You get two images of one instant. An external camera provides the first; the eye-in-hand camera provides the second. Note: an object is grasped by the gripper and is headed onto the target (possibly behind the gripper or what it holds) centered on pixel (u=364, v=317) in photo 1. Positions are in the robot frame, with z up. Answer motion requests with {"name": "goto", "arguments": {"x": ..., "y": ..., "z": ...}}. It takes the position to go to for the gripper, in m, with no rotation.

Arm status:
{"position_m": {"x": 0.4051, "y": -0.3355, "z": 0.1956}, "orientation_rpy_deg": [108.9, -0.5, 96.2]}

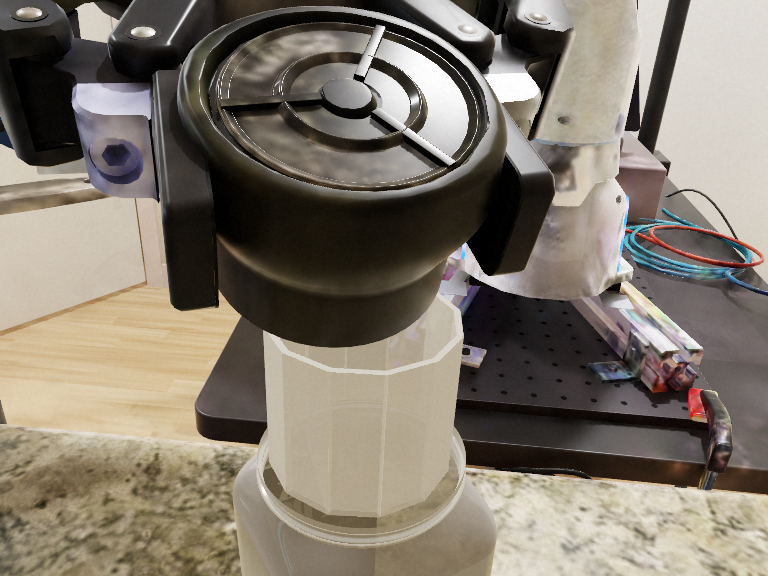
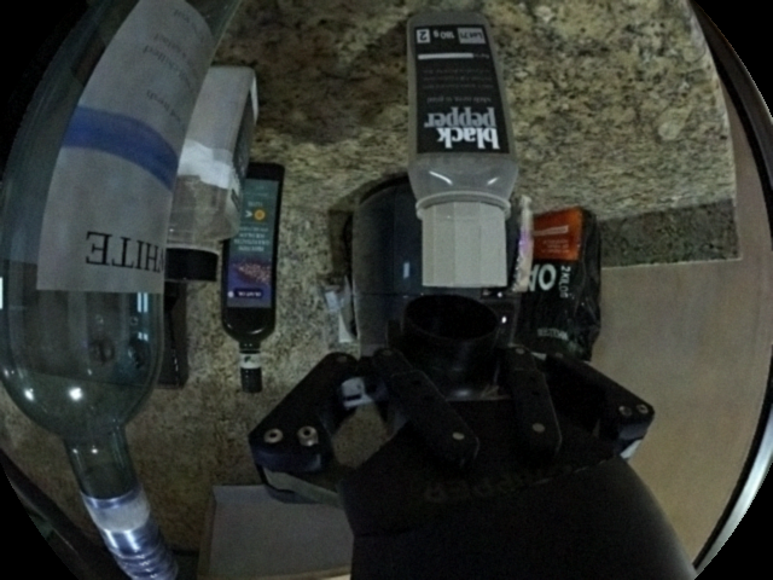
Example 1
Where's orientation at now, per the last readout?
[108.9, -0.5, 96.2]
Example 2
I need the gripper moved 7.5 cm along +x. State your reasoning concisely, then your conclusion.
Now at {"x": 0.4051, "y": -0.3355, "z": 0.1956}
Move by {"x": 0.0750, "y": 0.0000, "z": 0.0000}
x: 0.4051 + 0.0750 = 0.4801
y: -0.3355 + 0.0000 = -0.3355
z: 0.1956 + 0.0000 = 0.1956
=> {"name": "goto", "arguments": {"x": 0.4801, "y": -0.3355, "z": 0.1956}}
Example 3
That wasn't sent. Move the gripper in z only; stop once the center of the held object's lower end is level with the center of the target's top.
{"name": "goto", "arguments": {"x": 0.4051, "y": -0.3355, "z": 0.1822}}
